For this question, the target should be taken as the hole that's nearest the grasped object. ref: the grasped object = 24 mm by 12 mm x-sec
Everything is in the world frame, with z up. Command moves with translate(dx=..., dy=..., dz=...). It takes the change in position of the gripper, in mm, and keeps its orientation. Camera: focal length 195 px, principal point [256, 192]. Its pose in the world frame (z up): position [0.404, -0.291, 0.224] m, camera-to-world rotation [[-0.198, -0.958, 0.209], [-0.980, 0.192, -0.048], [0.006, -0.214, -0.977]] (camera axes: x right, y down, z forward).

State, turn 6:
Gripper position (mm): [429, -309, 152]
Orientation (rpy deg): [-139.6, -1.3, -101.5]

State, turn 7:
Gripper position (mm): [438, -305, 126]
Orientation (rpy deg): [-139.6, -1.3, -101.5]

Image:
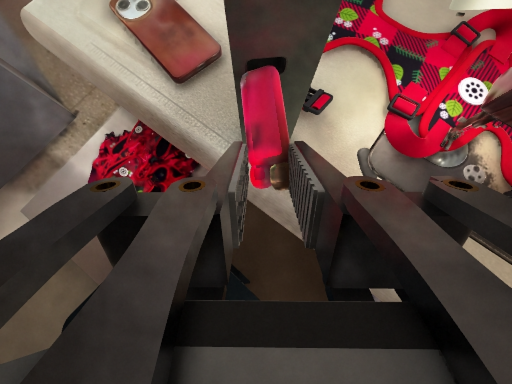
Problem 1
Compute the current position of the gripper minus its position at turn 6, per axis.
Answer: [9, 4, -26]

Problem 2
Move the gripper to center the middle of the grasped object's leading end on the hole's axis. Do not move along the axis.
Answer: translate(dx=0, dy=-5, dz=-1)
